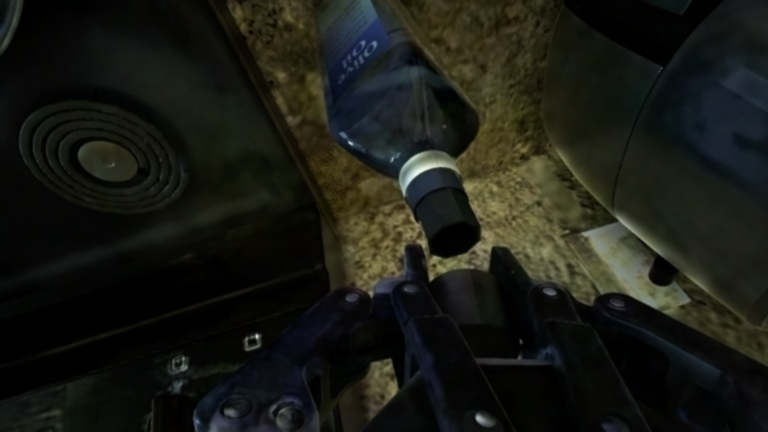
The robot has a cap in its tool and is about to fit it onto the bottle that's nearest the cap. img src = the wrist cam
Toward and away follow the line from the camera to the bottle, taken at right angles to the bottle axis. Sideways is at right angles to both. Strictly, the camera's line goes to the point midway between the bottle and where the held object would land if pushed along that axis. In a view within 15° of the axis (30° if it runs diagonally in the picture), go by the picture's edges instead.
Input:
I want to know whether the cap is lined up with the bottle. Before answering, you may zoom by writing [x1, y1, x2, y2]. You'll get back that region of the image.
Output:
[340, 180, 550, 390]
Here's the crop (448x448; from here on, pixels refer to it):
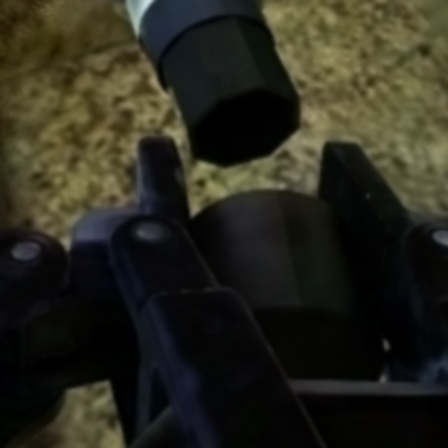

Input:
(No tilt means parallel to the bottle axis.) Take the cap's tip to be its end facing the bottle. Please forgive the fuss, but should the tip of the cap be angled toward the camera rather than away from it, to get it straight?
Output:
Yes

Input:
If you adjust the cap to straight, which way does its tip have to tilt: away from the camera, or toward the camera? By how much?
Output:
Toward the camera, 14.1 degrees

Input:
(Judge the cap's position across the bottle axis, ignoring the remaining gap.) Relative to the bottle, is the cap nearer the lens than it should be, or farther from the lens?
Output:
Nearer

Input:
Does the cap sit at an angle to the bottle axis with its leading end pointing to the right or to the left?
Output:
right

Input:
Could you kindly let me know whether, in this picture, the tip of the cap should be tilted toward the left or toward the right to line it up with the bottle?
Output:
The tip should be tilted toward the left.

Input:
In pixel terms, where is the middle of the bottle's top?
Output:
(244, 128)

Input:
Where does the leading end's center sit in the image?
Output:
(262, 252)

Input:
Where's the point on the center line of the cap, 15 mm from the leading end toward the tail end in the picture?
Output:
(274, 319)

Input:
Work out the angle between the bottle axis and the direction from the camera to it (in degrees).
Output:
53.1 deg

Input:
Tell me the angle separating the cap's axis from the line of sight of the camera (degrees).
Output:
47.8 deg

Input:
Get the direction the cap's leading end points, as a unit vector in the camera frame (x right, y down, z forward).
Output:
[0.03, -0.58, 0.82]

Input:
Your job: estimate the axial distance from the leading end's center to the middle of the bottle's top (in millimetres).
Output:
33.0 mm

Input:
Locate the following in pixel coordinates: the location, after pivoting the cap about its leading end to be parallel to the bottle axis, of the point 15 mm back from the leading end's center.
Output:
(291, 326)

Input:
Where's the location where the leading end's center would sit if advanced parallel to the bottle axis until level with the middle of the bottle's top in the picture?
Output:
(211, 119)
